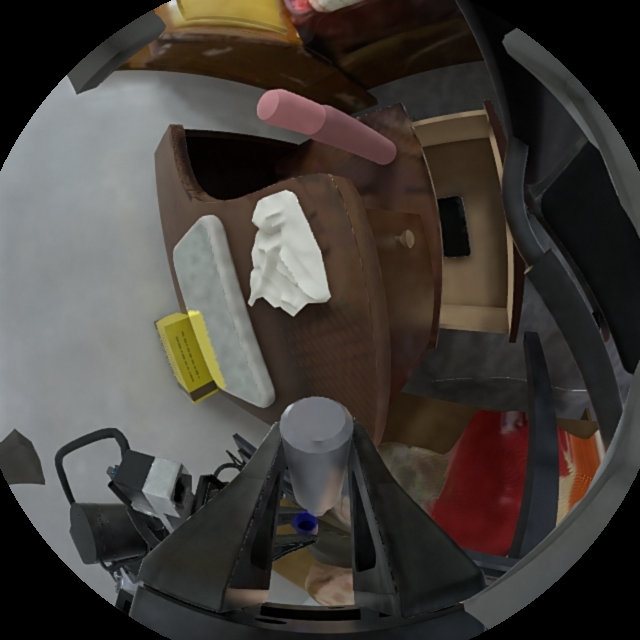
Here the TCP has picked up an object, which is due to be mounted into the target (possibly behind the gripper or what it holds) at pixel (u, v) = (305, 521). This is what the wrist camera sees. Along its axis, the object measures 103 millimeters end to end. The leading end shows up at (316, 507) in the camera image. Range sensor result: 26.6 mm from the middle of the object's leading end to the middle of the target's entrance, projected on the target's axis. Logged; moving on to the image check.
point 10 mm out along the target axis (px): (305, 517)
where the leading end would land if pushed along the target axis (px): (317, 519)
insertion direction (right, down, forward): [-0.01, 0.92, 0.40]
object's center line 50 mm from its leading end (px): (316, 479)

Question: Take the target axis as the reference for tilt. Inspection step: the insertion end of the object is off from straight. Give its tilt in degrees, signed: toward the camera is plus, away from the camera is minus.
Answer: -5°

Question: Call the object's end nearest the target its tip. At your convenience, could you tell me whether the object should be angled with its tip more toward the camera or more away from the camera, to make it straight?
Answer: Toward
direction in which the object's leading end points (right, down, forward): [0.00, 0.88, 0.47]
